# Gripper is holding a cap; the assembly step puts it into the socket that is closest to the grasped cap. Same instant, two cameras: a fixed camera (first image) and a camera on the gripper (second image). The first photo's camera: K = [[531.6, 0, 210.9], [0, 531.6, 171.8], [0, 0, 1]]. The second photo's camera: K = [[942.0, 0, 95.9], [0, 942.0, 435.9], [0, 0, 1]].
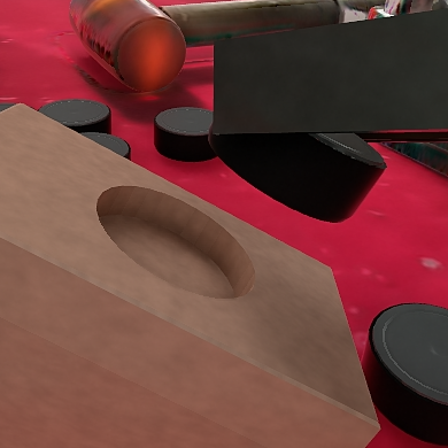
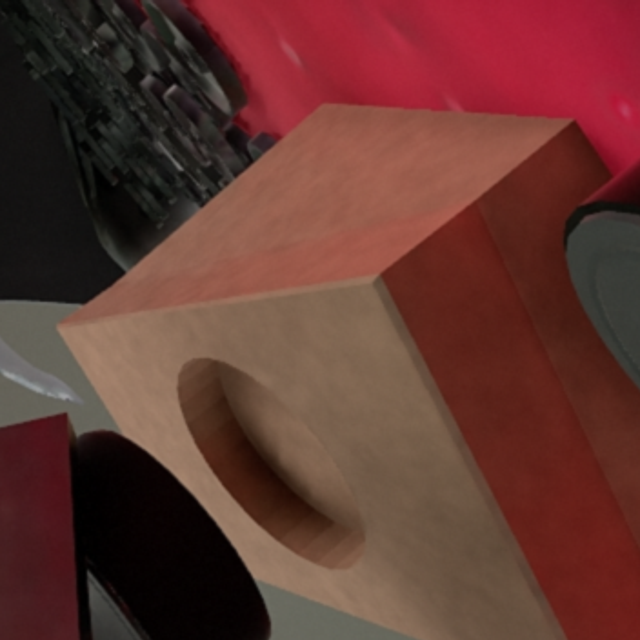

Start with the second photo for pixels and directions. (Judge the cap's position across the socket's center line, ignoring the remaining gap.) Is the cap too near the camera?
Yes

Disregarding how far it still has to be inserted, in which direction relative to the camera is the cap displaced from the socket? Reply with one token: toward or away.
toward
